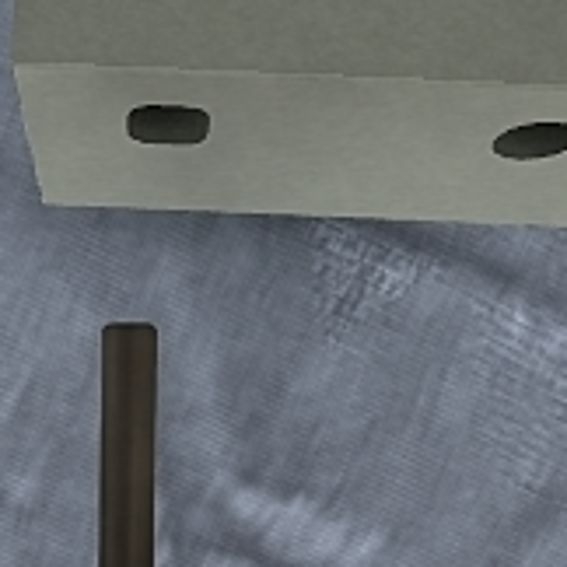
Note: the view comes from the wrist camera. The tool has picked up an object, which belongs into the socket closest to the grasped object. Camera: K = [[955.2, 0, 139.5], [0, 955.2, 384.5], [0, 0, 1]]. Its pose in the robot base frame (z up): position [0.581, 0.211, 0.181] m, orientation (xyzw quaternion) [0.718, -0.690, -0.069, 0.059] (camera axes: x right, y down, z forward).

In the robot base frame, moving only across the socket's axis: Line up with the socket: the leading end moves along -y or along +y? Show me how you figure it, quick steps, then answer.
Move right ≈ 3.5 mm, along [0.00, -1.00, -0.01]
Move farther from the camera ≈ 2.8 mm, along [-0.38, 0.01, -0.93]
y: 3.5 × -1.0 + 2.8 × 0.01 = -3.5 mm
Answer: -y

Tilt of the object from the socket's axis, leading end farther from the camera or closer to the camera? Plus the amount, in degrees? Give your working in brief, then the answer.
If it were straight, the object would be seen about 75° from end-on
It's seen about 90° from end-on
Its back end leans 90 - 75 = 15° farther from the camera, so its leading end points closer to the camera
Answer: 15° closer

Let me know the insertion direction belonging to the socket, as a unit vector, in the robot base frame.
[0.93, 0.00, -0.38]

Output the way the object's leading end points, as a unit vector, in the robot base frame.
[0.99, 0.02, -0.12]

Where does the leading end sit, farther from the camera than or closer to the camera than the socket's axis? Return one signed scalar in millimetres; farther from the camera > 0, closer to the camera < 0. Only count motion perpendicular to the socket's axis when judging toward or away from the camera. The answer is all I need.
-2.8

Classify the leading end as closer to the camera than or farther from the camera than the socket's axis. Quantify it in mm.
2.8 mm closer

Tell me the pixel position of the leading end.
(129, 323)

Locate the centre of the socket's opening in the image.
(168, 126)

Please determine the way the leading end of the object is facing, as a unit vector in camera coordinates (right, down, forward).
[0.02, -1.00, -0.06]

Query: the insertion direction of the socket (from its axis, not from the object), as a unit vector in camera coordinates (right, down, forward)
[0.04, -0.98, 0.20]

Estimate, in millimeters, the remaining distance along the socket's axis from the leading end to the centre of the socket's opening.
25.4 mm

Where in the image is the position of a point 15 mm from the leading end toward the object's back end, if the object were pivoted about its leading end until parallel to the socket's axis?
(123, 456)

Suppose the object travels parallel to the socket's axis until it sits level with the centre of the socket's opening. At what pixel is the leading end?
(138, 113)

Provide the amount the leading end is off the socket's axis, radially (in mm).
4.5
